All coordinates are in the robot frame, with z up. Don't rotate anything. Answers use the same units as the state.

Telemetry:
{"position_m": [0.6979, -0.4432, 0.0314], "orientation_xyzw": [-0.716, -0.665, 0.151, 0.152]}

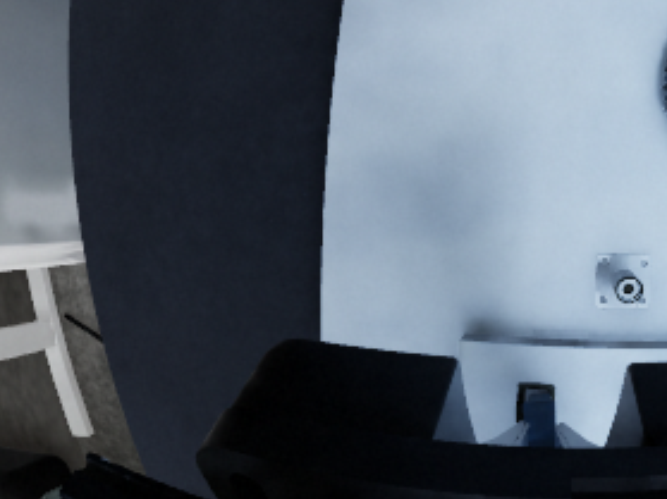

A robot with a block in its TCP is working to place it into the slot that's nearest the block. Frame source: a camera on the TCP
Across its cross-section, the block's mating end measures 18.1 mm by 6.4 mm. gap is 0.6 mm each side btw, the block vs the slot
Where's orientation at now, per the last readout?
[-0.716, -0.665, 0.151, 0.152]
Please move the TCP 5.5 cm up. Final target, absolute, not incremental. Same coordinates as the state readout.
[0.6979, -0.4432, 0.0864]
